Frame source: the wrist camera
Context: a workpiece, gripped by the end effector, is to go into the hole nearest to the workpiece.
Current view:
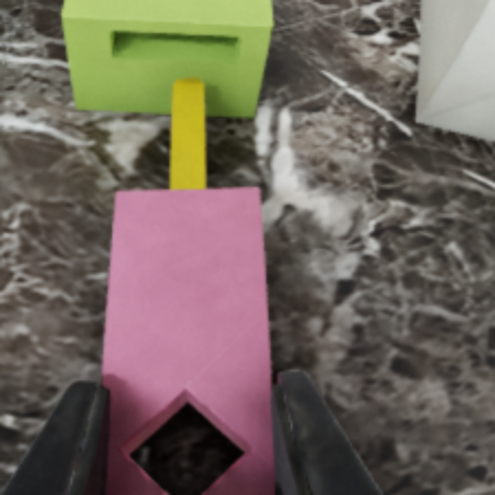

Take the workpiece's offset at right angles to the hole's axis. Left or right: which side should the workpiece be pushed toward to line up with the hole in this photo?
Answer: left
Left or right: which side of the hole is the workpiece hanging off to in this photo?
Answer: right
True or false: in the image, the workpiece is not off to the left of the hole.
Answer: True
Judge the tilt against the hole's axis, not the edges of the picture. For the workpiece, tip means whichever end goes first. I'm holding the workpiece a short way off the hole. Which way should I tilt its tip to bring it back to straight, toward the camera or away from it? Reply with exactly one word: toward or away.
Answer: toward
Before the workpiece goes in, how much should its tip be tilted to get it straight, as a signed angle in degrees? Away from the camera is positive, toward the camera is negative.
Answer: -3°
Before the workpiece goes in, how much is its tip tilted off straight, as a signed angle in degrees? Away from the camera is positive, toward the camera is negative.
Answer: +3°
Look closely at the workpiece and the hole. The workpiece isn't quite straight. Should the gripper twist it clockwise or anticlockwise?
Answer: clockwise
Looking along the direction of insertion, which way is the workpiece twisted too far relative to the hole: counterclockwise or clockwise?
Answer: counterclockwise
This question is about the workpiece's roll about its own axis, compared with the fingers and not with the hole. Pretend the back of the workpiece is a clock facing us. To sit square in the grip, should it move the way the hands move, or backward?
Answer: It should move the way the hands move, 2°.
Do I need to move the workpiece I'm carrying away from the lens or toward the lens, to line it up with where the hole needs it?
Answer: I need to move it toward the lens.
